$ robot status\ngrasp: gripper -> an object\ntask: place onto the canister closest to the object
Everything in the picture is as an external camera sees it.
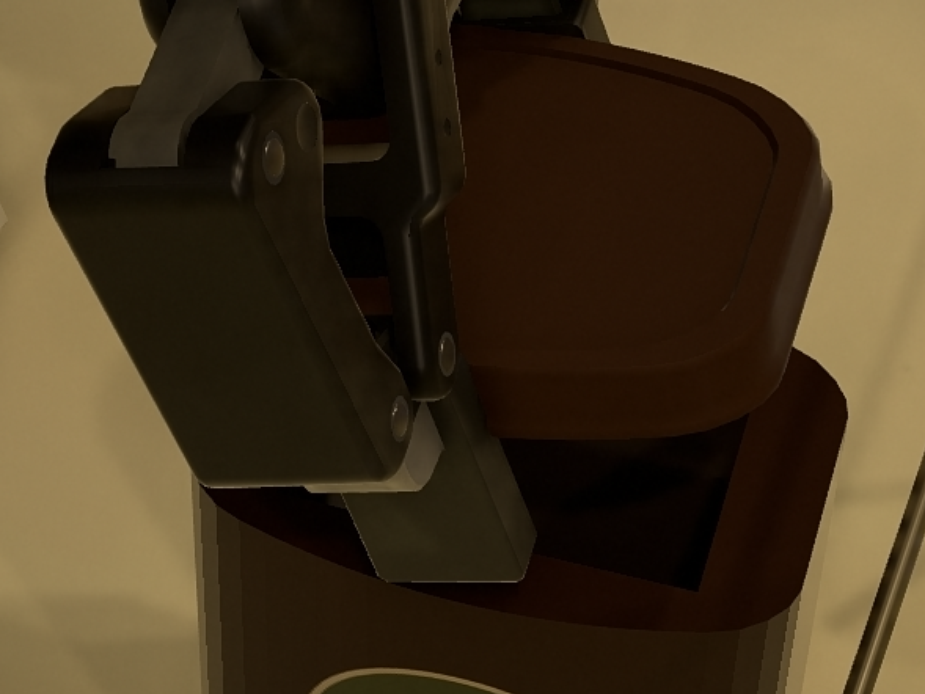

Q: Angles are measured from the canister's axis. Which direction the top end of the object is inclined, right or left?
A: It is inclined to the left.
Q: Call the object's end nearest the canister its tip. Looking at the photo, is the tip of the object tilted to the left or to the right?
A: To the right.
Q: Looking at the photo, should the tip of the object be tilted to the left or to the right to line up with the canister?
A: To the left.
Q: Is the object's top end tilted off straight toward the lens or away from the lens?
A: Away from the lens, 5 degrees.
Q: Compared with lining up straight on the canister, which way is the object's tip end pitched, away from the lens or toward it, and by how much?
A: Toward the lens, 5°
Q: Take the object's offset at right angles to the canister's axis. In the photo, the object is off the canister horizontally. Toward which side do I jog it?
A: The right side
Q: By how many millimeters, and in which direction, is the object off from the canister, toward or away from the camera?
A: 6 mm away from the camera
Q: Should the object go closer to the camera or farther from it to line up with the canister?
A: Closer
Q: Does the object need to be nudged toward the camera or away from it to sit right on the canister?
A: Toward it
